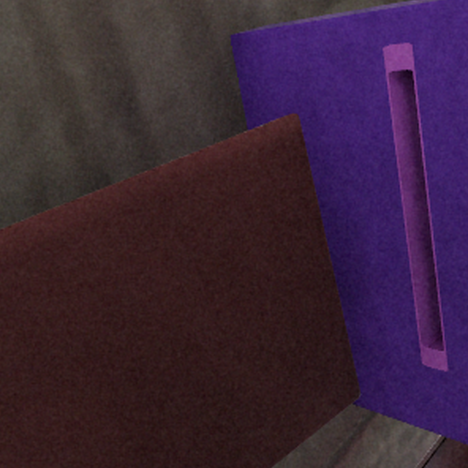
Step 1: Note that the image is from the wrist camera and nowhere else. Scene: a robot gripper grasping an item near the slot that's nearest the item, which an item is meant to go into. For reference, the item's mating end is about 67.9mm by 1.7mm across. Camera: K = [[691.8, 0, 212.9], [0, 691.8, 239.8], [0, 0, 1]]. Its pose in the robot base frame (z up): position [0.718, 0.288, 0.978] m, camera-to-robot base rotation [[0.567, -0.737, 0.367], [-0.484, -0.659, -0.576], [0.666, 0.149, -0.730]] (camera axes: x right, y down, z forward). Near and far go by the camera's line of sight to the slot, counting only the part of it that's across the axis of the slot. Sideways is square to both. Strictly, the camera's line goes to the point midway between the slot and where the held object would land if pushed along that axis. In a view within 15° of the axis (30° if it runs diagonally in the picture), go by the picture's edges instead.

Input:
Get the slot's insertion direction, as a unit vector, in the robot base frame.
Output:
[0.89, -0.45, 0.00]

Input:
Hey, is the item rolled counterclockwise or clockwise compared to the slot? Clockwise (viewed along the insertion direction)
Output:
Counterclockwise

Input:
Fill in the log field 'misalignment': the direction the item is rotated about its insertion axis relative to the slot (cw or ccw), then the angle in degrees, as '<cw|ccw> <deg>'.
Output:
ccw 2.3

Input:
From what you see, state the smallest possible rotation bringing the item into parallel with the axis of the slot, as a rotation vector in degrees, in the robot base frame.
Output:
[1, 2, -1]

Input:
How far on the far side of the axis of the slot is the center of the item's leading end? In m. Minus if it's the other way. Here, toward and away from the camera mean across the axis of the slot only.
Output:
0.0000

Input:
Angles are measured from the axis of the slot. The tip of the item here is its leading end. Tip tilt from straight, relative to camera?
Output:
2.4° toward the camera.

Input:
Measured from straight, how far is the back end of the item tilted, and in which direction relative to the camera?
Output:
2.4°, away from the camera

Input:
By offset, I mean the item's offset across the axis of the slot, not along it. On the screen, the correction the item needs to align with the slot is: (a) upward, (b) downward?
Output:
(b) downward

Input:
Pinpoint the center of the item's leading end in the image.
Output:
(331, 262)

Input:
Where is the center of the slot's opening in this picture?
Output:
(417, 219)

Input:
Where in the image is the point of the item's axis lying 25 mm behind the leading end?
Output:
(250, 311)

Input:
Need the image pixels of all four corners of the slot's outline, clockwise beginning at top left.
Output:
(387, 71), (412, 69), (444, 351), (421, 346)

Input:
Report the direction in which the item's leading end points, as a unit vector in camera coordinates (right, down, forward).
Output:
[0.74, -0.37, 0.55]

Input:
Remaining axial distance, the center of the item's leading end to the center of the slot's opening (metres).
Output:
0.0324 m

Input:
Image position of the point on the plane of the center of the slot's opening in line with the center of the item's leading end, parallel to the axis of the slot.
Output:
(413, 213)
